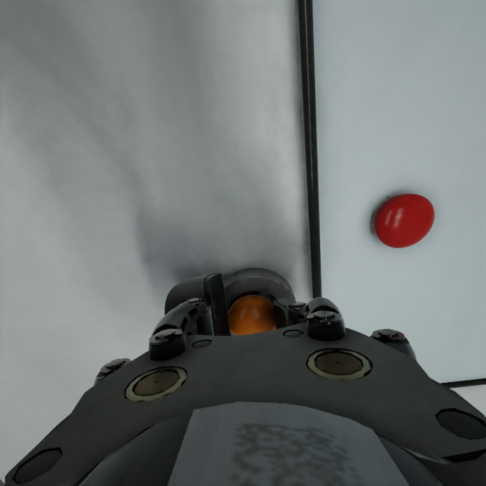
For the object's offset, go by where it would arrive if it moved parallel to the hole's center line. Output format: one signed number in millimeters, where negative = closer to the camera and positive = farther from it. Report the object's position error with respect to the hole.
-2

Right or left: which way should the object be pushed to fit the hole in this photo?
It should be pushed to the right.

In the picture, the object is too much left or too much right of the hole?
Too much left
